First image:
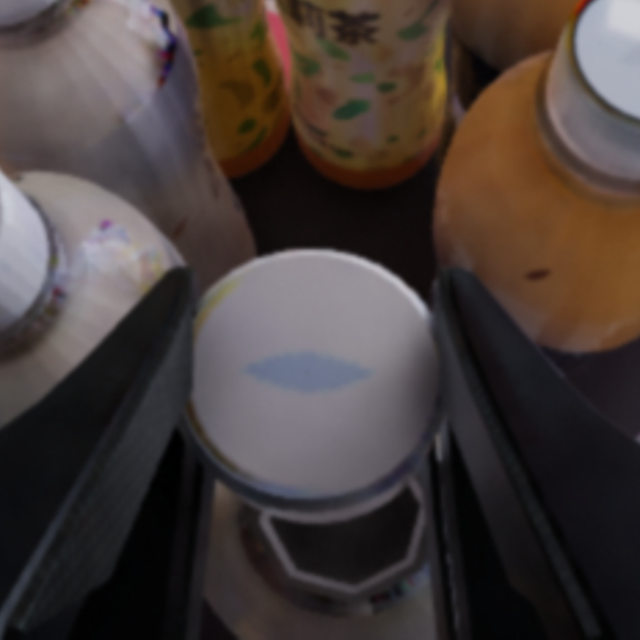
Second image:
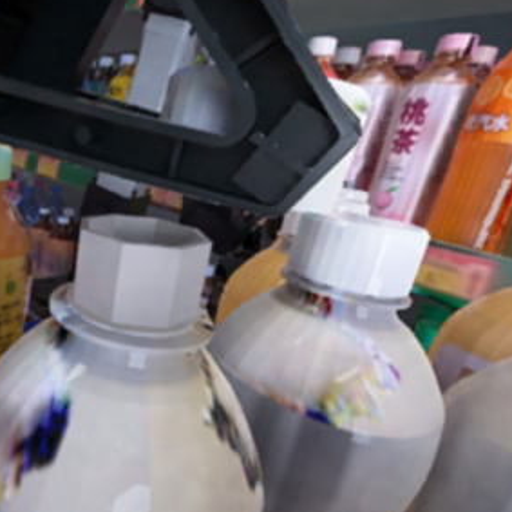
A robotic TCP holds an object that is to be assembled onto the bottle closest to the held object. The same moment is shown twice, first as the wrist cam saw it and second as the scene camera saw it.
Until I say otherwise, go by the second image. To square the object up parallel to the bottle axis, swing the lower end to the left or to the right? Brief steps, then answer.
Lower end at (232, 194)
10 mm back along its center line: (249, 135)
If it were straight, that would be at (246, 135)
The difference has a component of 3.8 px to the right
At about 6.31 px/mm, that's 3.8 / 6.31 = 0.6 mm
Its top leans asin(0.6 / 10) = 3° that way, so its lower end points to the left
Answer: right
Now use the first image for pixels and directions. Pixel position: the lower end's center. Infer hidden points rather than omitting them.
(316, 406)
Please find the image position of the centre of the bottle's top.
(346, 513)
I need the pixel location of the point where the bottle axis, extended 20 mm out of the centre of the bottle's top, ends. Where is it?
(345, 510)
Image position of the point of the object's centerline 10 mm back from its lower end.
(311, 389)
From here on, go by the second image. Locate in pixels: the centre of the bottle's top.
(143, 228)
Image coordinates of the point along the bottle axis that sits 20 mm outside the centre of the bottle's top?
(161, 118)
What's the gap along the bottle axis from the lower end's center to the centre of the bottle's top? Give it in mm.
8.8 mm
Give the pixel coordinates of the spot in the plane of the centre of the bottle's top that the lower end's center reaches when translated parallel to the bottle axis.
(221, 241)
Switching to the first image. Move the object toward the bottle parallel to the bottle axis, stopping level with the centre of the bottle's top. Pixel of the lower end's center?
(318, 415)
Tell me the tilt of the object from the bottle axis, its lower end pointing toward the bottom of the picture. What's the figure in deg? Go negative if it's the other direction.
3
